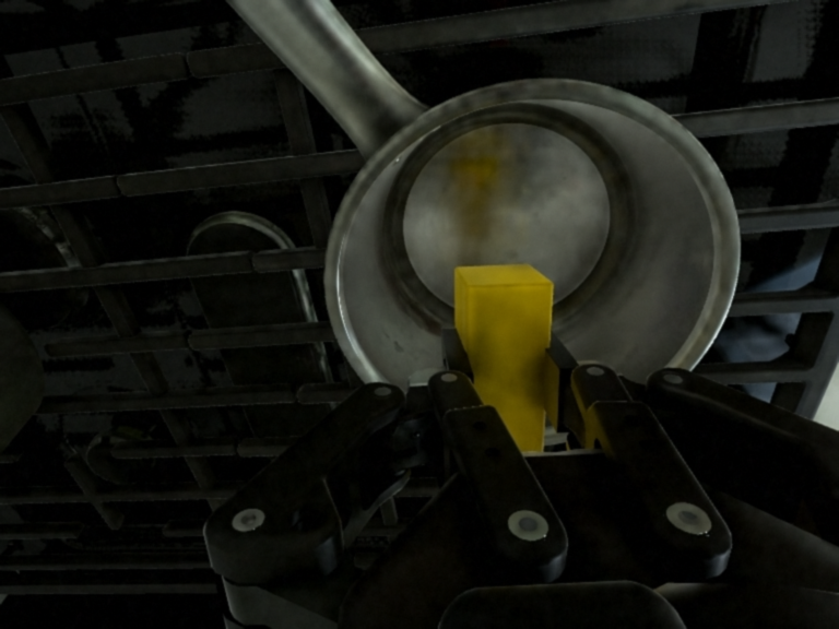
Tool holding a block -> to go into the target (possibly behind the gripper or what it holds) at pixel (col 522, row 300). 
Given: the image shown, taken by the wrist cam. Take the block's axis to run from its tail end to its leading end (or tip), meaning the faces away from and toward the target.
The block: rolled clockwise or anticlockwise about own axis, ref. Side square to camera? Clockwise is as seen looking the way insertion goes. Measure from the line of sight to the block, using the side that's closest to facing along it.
Clockwise
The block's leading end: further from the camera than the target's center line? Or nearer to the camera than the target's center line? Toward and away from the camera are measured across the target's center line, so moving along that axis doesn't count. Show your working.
Leading end at [489, 362], target at [522, 300]
Gap along the axis ≈ 13.2 mm
Pushed straight in, it lands at [487, 343]
Its miss has a component of 36.7 px further from the camera
Scale that way ≈ 2.11 px/mm
Offset = 36.7 / 2.11 = 17.4 mm
Answer: Further
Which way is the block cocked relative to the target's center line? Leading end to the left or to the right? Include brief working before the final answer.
Leading end at [489, 362]
20 mm back along its center line: [501, 386]
If it were straight, that would be at [493, 397]
The difference has a component of 9.9 px to the right
At about 2.91 px/mm, that's 9.9 / 2.91 = 3.4 mm
Its tail end leans asin(3.4 / 20) = 10° that way, so its leading end points to the left
Answer: Left
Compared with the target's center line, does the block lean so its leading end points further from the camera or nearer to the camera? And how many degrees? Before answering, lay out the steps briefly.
Leading end at [489, 362]
20 mm back along its center line: [501, 386]
If it were straight, that would be at [493, 397]
The difference has a component of 8.6 px nearer to the camera
At about 2.22 px/mm, that's 8.6 / 2.22 = 3.9 mm
Its tail end leans asin(3.9 / 20) = 11° that way, so its leading end points further from the camera
Answer: 11 deg further
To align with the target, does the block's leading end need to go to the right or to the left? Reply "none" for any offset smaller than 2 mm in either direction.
Right
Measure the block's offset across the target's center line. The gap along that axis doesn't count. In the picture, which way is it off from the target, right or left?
left
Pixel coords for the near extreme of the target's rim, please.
[494, 101]
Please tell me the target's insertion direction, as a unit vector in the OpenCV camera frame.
[0.06, -0.52, 0.85]
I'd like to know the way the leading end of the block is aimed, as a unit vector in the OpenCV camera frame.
[-0.06, -0.31, 0.95]
